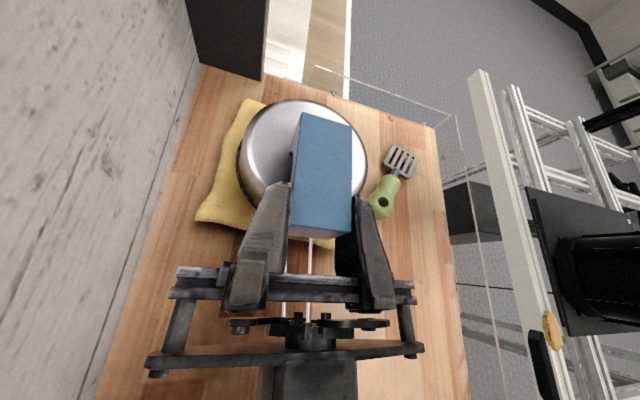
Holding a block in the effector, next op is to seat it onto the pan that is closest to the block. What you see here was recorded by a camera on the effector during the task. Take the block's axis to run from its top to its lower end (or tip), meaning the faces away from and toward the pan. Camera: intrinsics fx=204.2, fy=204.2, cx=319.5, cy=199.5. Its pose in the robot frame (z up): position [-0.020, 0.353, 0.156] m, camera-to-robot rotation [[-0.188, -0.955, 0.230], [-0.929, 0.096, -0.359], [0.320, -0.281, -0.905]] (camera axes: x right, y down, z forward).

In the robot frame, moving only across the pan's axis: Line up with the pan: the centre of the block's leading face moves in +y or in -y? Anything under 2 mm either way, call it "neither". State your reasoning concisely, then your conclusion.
Move right ≈ 2.6 mm, along [-0.20, -0.98, 0.00]
Move down in the image ≈ -28.4 mm, along [-0.98, 0.20, 0.00]
y: 2.6 × -0.98 + -28.4 × 0.2 = -8.2 mm
Final answer: -y

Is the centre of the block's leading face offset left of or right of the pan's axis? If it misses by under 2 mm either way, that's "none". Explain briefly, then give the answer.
Lower end at [308, 188], pan at [312, 150]
Gap along the axis ≈ 1.4 mm
Pushed straight on, it lands at [308, 189]
Its miss has a component of 3.9 px left
Scale that way ≈ 1.48 px/mm
Offset = 3.9 / 1.48 = 2.6 mm
Final answer: left

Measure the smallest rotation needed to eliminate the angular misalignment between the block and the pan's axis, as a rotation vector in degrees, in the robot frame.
[-1, -1, 0]

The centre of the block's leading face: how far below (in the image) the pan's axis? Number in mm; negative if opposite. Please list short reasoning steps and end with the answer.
Lower end at [308, 188], pan at [312, 150]
Gap along the axis ≈ 1.4 mm
Pushed straight on, it lands at [308, 189]
Its miss has a component of 39.4 px down in the image
Scale that way ≈ 1.39 px/mm
Offset = 39.4 / 1.39 = 28.3 mm
Final answer: 28.3

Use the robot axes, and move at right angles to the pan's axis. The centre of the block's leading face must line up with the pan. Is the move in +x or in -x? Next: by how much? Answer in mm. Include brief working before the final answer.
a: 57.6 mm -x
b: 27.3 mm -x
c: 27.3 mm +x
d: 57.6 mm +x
Move right ≈ 2.6 mm, along [-0.20, -0.98, 0.00]
Move down in the image ≈ -28.4 mm, along [-0.98, 0.20, 0.00]
x: 2.6 × -0.2 + -28.4 × -0.98 = 27.3 mm
Final answer: c

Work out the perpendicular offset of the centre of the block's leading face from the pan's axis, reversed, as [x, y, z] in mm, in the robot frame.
[27.3, -8.2, 0.0]
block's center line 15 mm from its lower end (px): [316, 179]
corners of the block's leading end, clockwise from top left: [290, 141], [332, 152], [328, 240], [278, 234]
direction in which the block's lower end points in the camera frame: [-0.33, 0.29, 0.90]
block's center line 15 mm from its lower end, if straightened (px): [316, 179]
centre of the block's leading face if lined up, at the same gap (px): [313, 149]
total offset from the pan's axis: 28.5 mm
